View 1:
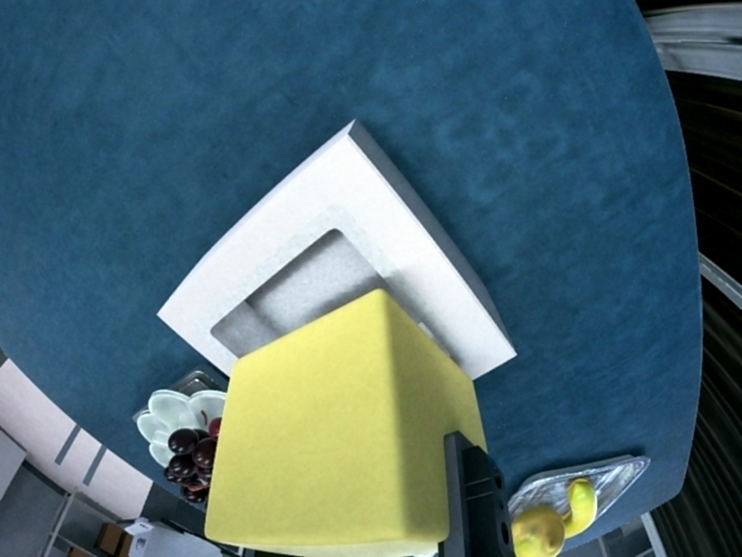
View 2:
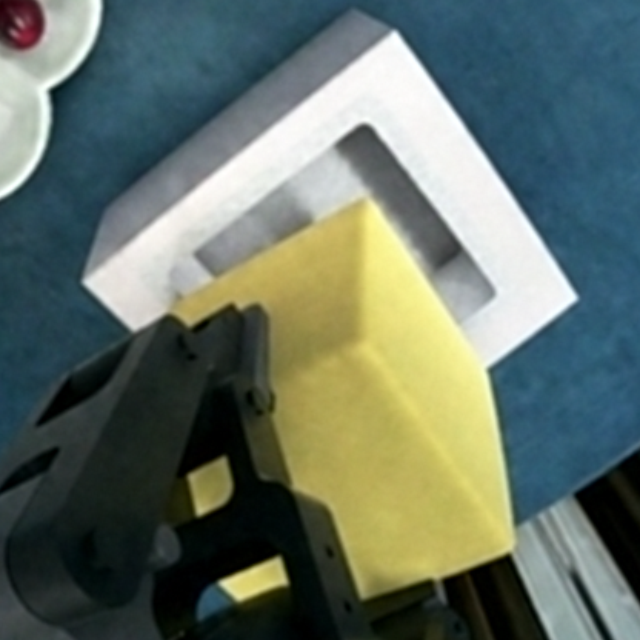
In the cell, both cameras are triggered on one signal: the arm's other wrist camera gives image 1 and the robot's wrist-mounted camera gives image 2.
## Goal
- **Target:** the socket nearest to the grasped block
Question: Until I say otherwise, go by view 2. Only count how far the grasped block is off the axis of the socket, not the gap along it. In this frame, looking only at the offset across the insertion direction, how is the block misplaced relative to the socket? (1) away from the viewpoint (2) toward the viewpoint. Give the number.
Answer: 1
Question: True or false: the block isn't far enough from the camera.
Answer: False
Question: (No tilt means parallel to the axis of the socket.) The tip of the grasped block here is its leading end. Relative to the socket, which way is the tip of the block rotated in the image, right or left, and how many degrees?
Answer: Right, 13 degrees
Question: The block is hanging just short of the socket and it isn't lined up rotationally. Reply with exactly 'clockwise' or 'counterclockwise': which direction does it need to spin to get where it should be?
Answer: counterclockwise
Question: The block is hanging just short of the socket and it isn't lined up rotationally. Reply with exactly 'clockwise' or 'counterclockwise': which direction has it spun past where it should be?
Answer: clockwise
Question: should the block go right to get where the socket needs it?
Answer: yes
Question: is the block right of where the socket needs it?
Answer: no
